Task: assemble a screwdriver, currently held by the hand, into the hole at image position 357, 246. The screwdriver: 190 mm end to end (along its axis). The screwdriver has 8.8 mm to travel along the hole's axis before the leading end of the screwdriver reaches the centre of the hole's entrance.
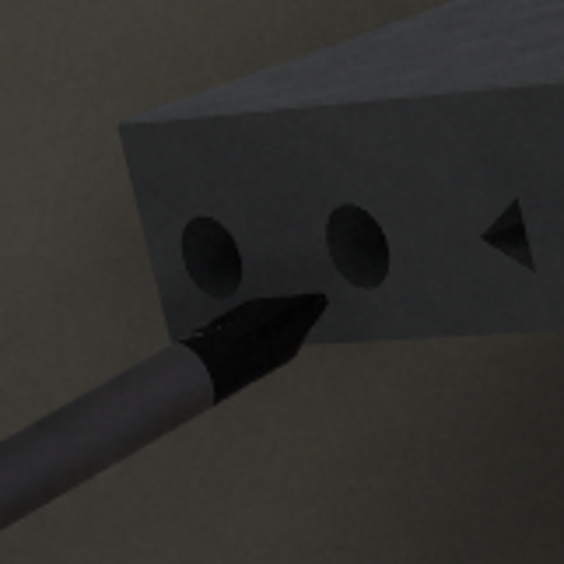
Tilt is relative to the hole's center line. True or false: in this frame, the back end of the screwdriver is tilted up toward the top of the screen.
False
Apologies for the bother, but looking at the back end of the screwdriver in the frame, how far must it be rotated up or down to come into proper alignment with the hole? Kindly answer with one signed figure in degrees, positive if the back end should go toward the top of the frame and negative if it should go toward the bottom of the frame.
+7°
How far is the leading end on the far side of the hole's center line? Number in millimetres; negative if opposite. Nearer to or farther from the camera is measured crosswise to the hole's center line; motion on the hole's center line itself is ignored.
-5.3
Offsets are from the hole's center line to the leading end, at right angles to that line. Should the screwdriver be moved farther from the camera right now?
Yes
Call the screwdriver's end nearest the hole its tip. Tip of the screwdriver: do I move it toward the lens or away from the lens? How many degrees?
Away from the lens, 8°
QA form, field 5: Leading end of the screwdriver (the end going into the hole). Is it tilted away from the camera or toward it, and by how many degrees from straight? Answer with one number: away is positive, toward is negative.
-8°
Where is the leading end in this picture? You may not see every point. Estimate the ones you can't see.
(323, 299)
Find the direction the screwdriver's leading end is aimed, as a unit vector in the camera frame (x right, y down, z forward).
[0.75, -0.39, 0.53]
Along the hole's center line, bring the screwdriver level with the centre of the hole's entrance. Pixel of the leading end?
(419, 262)
